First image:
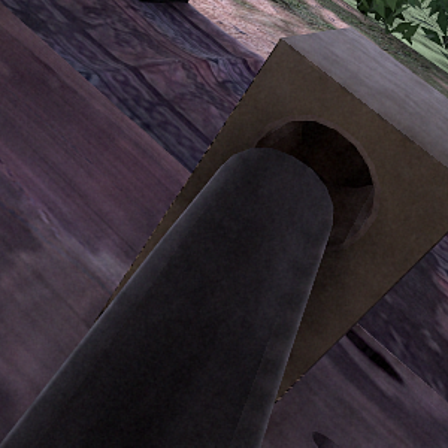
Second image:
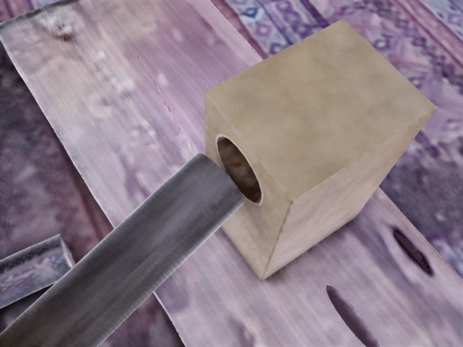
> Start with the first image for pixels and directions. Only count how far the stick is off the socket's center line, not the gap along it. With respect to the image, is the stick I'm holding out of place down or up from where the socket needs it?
down

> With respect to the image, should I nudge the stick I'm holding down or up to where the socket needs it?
up

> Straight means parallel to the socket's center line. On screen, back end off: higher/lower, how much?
Lower, 12°

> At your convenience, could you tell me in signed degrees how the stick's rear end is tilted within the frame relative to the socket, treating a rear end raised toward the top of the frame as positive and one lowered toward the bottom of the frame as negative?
-12°

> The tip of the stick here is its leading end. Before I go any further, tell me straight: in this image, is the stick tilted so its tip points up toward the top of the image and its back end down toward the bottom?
Yes

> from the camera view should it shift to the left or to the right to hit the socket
to the right

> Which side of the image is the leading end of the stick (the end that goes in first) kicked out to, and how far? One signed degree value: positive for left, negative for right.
4°
